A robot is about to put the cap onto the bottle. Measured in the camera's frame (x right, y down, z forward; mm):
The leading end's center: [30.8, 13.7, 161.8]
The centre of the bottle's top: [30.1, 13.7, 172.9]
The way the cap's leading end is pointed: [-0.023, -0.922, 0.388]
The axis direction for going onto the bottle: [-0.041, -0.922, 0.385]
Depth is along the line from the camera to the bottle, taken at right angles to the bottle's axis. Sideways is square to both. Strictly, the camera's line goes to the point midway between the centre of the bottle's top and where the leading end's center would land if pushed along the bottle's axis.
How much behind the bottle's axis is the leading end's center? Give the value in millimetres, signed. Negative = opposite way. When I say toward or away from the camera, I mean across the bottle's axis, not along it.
-9.9
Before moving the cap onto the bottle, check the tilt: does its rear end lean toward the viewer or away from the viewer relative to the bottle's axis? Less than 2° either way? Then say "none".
none
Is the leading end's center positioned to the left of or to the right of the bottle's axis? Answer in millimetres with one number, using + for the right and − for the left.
2.5
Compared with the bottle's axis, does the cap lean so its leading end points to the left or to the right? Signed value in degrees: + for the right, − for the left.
1
